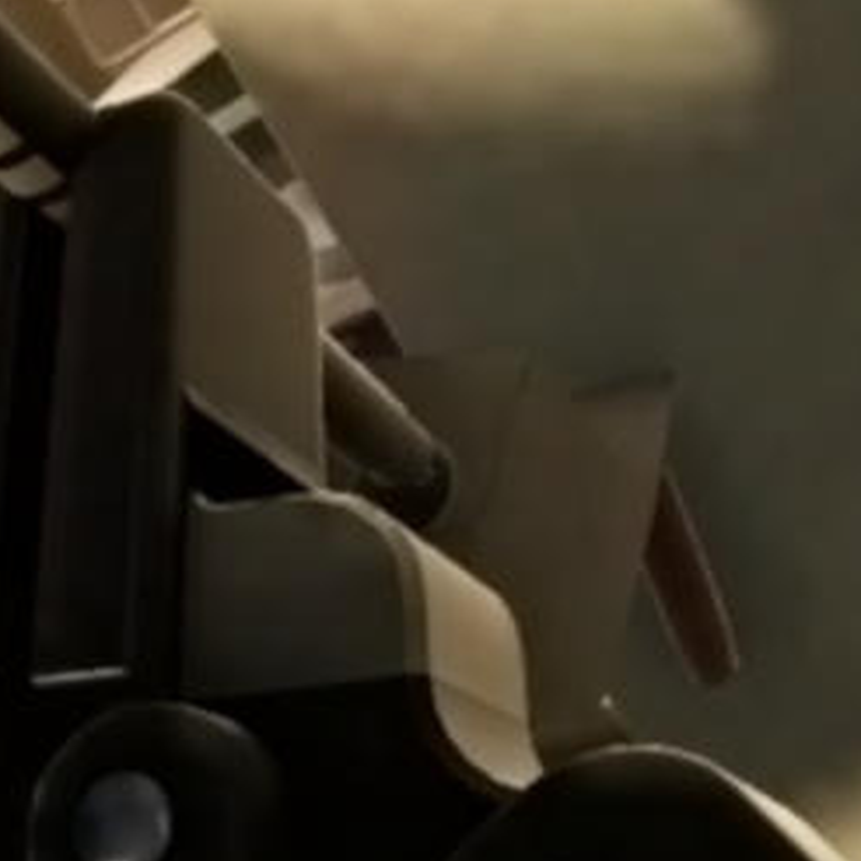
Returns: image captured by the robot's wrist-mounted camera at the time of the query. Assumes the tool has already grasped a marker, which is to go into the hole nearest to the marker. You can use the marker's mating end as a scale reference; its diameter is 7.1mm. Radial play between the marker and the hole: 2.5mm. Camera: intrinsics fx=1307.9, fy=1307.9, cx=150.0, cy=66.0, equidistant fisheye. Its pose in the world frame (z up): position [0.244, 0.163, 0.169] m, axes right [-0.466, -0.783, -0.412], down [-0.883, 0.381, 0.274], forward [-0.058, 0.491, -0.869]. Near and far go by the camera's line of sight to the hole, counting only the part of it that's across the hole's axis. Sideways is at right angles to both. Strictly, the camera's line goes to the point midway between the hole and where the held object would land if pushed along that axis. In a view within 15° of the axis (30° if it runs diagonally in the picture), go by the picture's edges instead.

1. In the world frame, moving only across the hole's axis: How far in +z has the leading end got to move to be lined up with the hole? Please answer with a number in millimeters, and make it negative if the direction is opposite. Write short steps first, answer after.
Move right ≈ -2.9 mm, along [0.26, -0.79, -0.55]
Move away from the camera ≈ 3.8 mm, along [0.34, 0.61, -0.72]
z: -2.9 × -0.55 + 3.8 × -0.72 = -1.1 mm
Answer: -1.1
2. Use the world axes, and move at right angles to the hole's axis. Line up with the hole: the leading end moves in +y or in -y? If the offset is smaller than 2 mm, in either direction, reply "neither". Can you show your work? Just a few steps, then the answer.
Move right ≈ -2.9 mm, along [0.26, -0.79, -0.55]
Move away from the camera ≈ 3.8 mm, along [0.34, 0.61, -0.72]
y: -2.9 × -0.79 + 3.8 × 0.61 = 4.6 mm
Answer: +y
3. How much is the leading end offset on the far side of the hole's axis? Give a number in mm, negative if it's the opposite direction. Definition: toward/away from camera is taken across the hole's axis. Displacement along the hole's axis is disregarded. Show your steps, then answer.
Leading end at [426, 478], hole at [399, 493]
Gap along the axis ≈ 2.8 mm
Pushed straight in, it lands at [439, 492]
Its miss has a component of 27.2 px towards the camera
Scale that way ≈ 7.24 px/mm
Offset = 27.2 / 7.24 = 3.8 mm
Answer: -3.8
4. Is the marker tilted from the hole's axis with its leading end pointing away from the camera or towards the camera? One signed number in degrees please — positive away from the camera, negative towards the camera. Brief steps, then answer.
Leading end at [426, 478]
50 mm back along its center line: [147, 230]
If it were straight, that would be at [104, 136]
The difference has a component of 78.8 px towards the camera
At about 6.57 px/mm, that's 78.8 / 6.57 = 12.0 mm
Its rear end leans asin(12.0 / 50) = 14° that way, so its leading end points away from the camera
Answer: 14
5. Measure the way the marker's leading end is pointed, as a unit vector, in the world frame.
[-0.78, 0.11, -0.61]
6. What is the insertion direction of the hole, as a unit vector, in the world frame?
[-0.91, 0.00, -0.42]
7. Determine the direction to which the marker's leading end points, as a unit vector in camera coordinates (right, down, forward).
[0.53, 0.57, 0.63]
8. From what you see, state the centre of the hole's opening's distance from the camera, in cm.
13.3 cm
